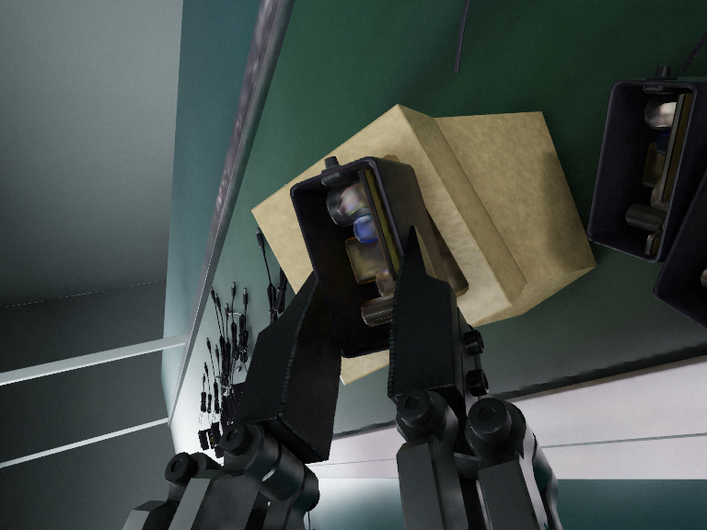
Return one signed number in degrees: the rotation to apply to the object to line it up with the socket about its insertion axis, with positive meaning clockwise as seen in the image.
-12
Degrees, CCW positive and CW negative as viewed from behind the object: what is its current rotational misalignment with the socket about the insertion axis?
-12°
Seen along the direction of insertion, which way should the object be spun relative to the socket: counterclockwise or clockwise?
It should be spun counterclockwise.
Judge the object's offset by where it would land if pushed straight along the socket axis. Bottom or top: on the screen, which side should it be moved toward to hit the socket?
top
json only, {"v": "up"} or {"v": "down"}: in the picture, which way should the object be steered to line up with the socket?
{"v": "up"}
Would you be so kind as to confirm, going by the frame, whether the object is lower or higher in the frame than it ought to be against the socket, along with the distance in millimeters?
Lower, 2 mm
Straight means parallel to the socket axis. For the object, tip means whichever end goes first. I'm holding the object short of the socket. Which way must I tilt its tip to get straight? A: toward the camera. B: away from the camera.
A
